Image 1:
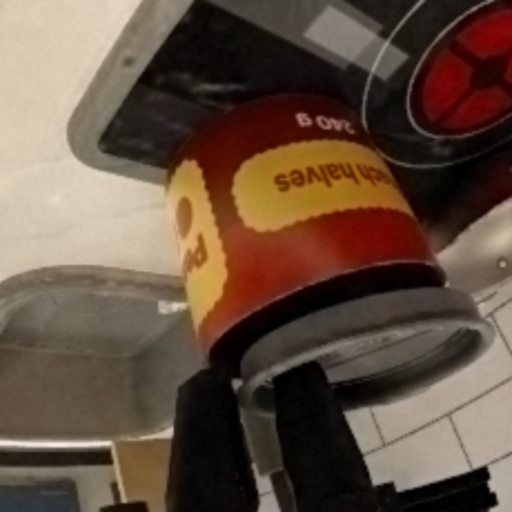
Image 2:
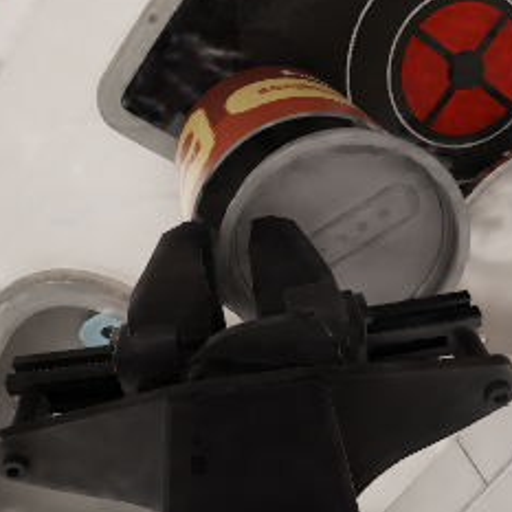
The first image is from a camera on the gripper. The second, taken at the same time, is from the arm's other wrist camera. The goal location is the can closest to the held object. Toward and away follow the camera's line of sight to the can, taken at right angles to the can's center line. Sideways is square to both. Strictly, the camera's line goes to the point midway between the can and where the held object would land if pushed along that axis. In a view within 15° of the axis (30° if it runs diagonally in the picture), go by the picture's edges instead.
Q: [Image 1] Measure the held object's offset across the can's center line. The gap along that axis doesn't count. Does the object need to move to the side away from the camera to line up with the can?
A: No

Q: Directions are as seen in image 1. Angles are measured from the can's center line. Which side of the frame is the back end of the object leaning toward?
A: Left

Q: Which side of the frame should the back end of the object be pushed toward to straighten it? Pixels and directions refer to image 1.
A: Right

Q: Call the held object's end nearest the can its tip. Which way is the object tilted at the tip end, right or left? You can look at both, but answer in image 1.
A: Right

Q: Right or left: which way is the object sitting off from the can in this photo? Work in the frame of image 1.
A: right

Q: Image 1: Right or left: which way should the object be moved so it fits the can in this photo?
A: left

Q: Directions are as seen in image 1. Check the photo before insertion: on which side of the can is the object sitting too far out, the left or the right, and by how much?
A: The right, 6.2 mm

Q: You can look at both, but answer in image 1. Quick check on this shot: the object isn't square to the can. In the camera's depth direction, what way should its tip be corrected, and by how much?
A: Toward the camera, 2°
